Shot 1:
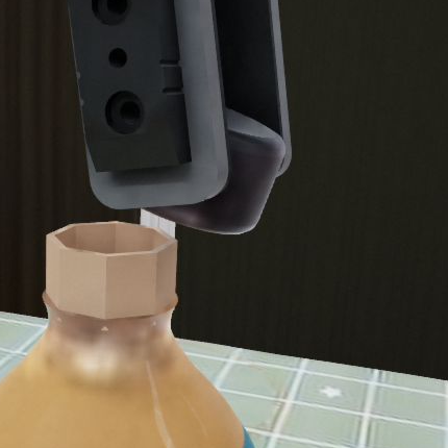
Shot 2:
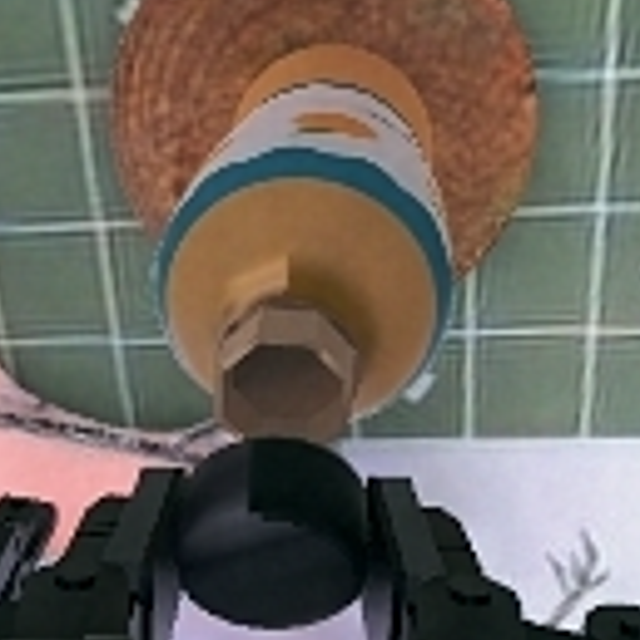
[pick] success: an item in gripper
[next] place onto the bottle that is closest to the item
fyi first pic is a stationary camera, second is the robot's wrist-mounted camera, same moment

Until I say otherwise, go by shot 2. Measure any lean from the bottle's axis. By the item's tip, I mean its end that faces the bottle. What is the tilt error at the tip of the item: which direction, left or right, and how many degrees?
Left, 7°
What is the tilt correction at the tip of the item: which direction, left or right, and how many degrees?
Right, 7°
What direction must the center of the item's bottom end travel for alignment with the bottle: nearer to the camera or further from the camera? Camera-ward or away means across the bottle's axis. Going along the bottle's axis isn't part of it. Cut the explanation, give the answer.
nearer
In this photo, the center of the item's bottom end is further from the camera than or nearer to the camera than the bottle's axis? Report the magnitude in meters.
further, 0.0126 m
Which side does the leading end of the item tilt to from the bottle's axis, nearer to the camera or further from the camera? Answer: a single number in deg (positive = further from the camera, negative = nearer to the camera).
-15
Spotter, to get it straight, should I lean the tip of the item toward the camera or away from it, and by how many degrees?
Away from the camera, 15°
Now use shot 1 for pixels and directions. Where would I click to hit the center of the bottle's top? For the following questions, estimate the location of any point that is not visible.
(111, 237)
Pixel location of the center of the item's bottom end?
(176, 203)
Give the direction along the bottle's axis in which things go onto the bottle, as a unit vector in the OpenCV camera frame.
[-0.04, 0.96, 0.26]
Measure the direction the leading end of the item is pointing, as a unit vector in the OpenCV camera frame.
[-0.32, 0.91, 0.28]
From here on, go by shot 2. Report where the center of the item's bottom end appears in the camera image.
(274, 491)
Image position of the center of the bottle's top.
(281, 400)
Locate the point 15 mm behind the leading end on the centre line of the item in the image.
(272, 566)
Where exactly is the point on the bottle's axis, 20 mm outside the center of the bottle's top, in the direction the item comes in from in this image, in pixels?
(268, 463)
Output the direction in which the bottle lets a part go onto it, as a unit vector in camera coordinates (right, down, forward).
[0.08, -0.42, 0.90]
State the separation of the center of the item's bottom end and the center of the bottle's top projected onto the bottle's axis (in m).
0.0084 m
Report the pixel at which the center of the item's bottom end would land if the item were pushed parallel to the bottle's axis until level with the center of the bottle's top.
(279, 464)
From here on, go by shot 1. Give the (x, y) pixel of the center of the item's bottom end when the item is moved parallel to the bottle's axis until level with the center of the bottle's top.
(174, 247)
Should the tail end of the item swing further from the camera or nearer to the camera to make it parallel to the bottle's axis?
further
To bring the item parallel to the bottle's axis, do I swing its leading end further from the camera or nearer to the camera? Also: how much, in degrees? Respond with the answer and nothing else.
nearer, 2°
